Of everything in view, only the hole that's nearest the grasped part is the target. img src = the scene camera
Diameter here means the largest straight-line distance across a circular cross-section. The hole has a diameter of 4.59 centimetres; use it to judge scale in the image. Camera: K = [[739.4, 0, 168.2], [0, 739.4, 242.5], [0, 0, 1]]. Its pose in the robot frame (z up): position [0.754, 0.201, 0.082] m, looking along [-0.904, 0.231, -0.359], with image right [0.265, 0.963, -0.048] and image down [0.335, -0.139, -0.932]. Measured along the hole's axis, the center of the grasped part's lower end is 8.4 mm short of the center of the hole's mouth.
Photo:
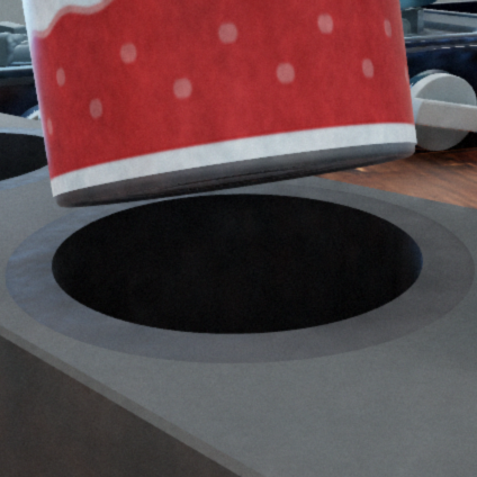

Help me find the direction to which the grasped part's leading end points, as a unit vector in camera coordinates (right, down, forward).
[0.14, 0.99, 0.03]
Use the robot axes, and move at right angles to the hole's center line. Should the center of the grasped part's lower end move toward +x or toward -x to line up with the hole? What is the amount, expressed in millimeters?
0.5 mm +x
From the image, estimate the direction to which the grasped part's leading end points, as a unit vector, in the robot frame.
[0.34, 0.01, -0.94]
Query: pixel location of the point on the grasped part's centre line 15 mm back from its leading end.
x=215, y=62
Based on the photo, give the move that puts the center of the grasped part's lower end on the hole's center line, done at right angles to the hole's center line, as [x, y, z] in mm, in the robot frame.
[0.5, -0.2, 0.0]
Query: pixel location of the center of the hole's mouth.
x=233, y=248
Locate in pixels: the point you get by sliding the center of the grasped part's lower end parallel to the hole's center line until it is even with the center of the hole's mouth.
x=233, y=246
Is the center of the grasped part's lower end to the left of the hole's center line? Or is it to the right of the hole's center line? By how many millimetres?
0.1 mm right
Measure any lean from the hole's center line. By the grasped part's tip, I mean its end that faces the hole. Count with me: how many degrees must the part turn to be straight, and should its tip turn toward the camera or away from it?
19 degrees, away from the camera.
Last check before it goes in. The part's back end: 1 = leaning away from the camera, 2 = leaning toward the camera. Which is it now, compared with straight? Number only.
1
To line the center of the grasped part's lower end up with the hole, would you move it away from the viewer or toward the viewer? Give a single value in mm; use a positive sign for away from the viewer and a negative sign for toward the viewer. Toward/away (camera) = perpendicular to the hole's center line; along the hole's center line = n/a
-0.5
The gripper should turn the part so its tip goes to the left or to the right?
So the tip goes to the left.
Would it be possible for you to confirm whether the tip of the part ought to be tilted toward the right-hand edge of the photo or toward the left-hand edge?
It ought to be tilted toward the left-hand edge.
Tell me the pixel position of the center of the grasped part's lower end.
x=232, y=183
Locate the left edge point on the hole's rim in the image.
x=55, y=251
